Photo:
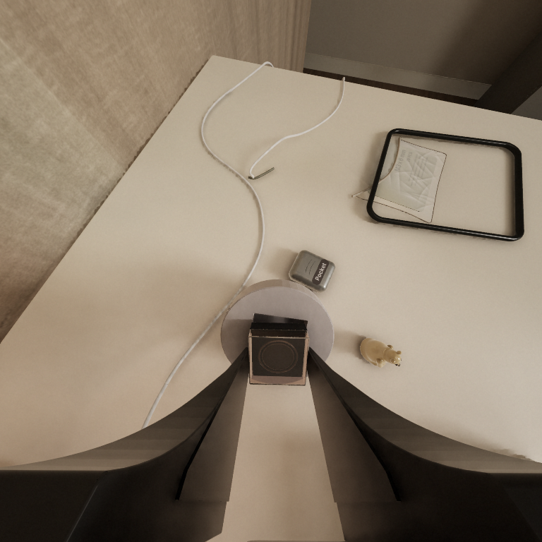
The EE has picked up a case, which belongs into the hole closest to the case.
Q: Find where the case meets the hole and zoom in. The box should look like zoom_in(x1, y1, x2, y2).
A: zoom_in(220, 280, 330, 390)
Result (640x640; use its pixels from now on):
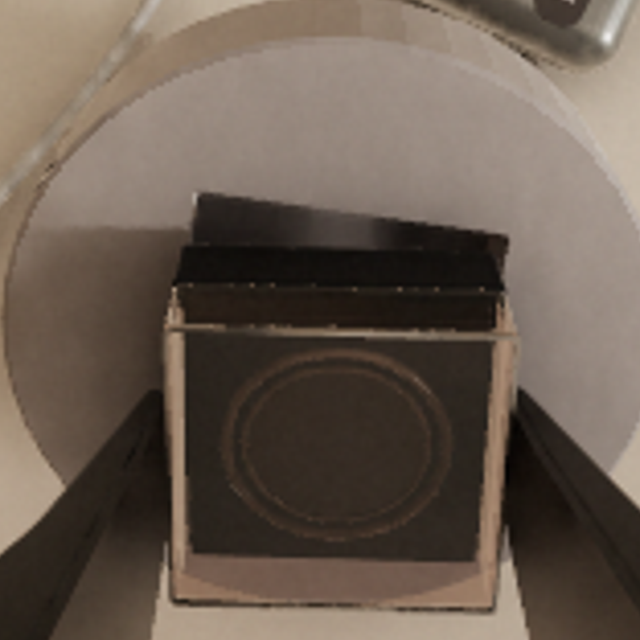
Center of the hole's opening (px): x=330, y=348
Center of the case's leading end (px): x=334, y=377
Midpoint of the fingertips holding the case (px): x=330, y=408
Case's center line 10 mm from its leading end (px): x=335, y=430
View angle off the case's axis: 39°
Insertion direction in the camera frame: [0.02, -0.27, 0.96]
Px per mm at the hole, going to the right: 7.1
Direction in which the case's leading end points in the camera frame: [0.02, -0.28, 0.96]
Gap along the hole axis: 3.3 mm
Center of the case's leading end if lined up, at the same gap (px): x=330, y=363
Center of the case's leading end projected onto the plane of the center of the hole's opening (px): x=334, y=361
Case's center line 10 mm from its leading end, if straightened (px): x=335, y=429
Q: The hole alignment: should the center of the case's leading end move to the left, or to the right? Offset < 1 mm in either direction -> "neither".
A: neither
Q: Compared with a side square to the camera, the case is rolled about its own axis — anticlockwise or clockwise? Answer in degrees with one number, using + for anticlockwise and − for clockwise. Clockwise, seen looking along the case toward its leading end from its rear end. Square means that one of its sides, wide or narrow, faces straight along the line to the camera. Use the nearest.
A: -3
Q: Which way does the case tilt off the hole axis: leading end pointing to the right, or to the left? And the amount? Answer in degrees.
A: 0°
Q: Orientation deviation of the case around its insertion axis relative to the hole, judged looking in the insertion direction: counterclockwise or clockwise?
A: counterclockwise
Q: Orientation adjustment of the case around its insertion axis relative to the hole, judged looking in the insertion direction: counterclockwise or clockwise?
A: clockwise
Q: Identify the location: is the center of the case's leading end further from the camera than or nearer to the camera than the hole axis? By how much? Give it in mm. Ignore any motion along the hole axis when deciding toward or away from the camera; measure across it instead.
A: 2.2 mm further
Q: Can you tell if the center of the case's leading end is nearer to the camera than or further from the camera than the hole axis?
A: Further
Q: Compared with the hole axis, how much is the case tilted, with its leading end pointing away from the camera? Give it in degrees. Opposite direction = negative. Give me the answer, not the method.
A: 0
